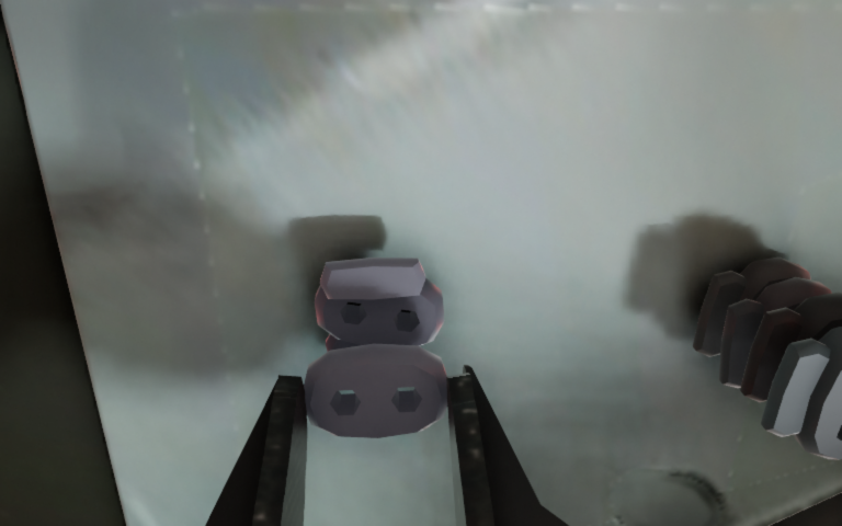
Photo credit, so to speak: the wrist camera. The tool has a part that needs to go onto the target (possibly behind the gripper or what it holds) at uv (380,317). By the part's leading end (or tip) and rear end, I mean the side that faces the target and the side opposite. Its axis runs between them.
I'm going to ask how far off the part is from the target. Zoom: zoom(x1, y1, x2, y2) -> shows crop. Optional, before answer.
zoom(220, 200, 470, 450)
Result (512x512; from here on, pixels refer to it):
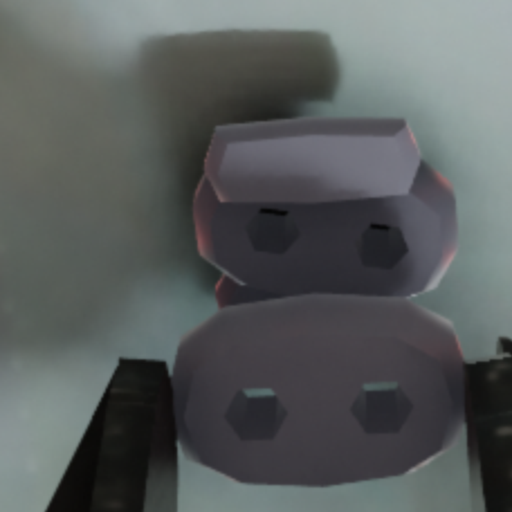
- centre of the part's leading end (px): [320, 369]
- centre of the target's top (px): [327, 240]
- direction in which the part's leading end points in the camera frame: [-0.04, -0.26, 0.96]
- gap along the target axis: 10.9 mm
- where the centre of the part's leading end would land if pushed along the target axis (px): [321, 296]
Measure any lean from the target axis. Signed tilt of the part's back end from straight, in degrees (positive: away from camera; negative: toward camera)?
-8°
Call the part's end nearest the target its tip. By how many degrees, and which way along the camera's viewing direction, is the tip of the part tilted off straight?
8° away from the camera
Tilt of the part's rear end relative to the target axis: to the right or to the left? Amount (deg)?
1 deg left
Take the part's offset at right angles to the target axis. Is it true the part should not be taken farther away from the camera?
Yes
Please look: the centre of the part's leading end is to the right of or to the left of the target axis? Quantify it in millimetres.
0.5 mm left
